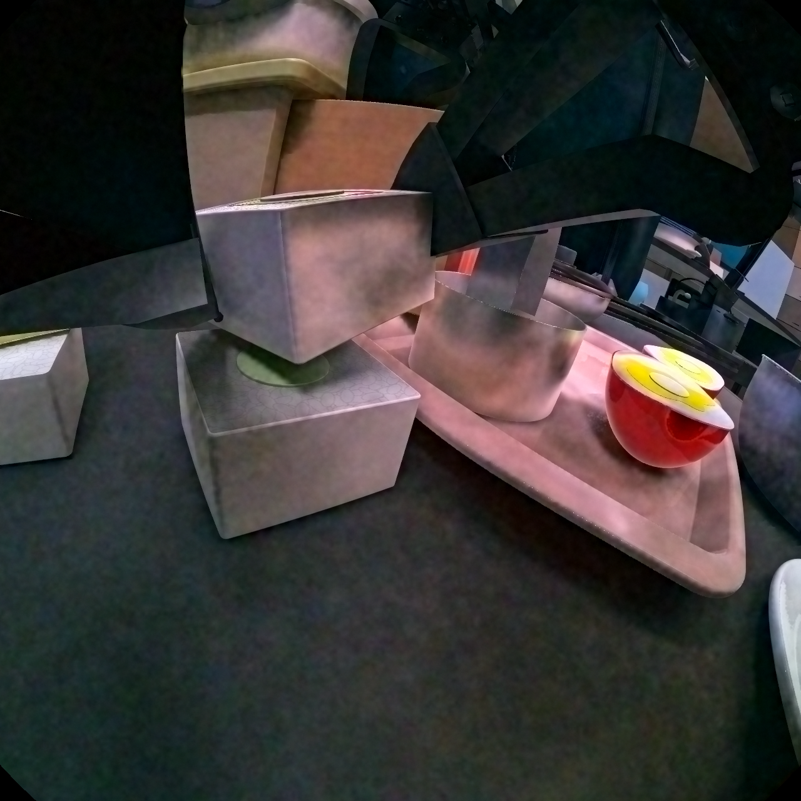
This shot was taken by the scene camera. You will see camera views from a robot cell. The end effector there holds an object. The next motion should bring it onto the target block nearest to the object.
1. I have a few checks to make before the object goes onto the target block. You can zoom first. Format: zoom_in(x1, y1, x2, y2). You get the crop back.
zoom_in(80, 80, 520, 520)
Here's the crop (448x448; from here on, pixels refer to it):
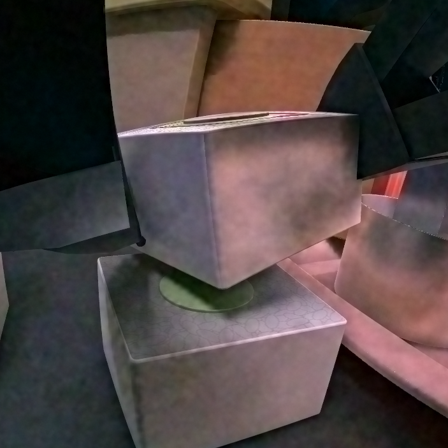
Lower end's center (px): (235, 231)
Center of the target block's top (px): (210, 282)
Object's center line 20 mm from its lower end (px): (227, 134)
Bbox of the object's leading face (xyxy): [118, 197, 362, 295]
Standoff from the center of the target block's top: 6.5 mm
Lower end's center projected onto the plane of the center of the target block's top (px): (231, 260)
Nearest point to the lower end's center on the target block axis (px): (214, 249)

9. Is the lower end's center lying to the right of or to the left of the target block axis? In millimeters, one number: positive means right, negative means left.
3.6

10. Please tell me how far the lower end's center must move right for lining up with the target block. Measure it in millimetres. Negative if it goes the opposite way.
-3.6

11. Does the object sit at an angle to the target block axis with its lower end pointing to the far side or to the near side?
Far side

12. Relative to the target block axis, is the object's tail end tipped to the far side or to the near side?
Near side

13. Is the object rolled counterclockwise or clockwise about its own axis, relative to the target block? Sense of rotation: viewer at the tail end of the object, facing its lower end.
Counterclockwise

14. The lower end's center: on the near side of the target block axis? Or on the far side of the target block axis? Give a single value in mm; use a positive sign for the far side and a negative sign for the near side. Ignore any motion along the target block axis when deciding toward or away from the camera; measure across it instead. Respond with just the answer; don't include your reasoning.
12.0

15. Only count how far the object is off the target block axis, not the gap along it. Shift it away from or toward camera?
Toward

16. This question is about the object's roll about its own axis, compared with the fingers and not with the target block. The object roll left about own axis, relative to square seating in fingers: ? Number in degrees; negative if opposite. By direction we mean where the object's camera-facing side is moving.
-15.9

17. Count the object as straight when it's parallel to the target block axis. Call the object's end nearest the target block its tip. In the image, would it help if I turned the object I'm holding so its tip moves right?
No

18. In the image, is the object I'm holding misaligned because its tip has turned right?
Yes
